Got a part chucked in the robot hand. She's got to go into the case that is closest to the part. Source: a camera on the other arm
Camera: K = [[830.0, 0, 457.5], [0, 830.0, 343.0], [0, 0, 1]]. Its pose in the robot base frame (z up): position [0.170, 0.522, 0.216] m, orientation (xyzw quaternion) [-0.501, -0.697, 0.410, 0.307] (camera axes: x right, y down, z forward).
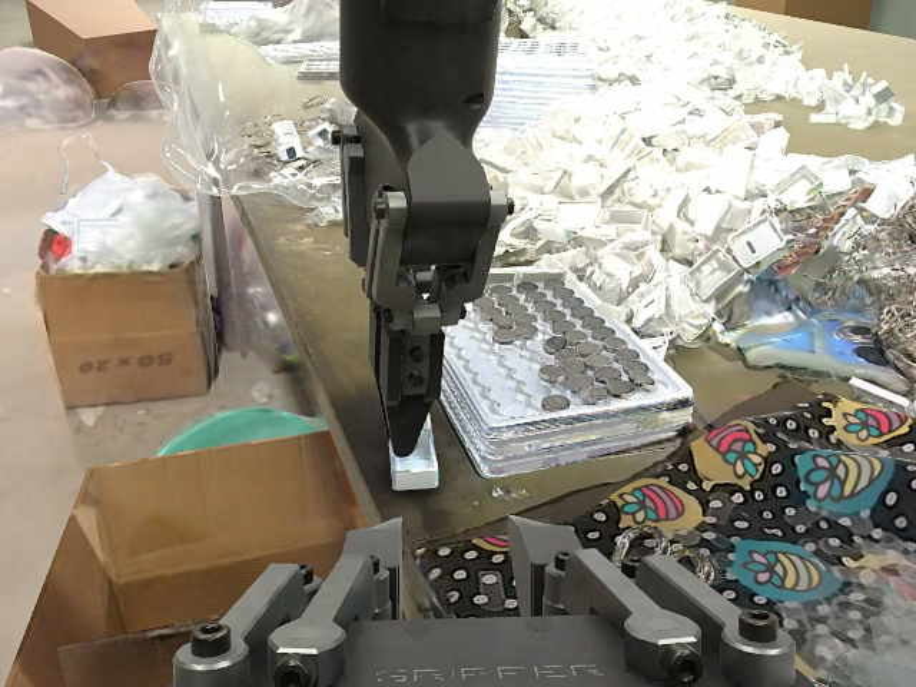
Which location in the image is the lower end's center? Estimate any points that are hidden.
[403, 447]

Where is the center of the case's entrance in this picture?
[412, 450]

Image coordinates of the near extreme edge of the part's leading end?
[403, 455]

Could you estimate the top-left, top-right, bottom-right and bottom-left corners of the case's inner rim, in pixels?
[392, 434], [429, 432], [435, 468], [395, 470]

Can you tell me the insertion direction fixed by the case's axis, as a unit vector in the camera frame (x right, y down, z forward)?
[-0.02, 0.88, 0.47]

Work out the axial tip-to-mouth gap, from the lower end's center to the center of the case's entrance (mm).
2.7 mm

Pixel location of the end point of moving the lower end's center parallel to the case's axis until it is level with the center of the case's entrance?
[403, 452]

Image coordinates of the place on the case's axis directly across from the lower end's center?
[412, 445]

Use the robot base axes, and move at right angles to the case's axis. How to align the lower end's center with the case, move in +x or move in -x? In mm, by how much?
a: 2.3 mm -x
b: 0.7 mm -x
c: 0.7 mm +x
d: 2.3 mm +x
a

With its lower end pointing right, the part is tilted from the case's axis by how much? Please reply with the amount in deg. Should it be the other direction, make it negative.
-3

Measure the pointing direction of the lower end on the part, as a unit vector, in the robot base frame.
[0.02, -0.06, -1.00]

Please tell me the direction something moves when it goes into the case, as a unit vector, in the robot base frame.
[0.00, 0.00, -1.00]

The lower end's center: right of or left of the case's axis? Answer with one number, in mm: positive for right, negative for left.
-3.8

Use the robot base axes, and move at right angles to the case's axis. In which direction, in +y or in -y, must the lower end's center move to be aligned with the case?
+y

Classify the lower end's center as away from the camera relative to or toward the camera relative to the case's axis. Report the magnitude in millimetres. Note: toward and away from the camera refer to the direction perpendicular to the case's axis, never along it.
toward, 1.0 mm
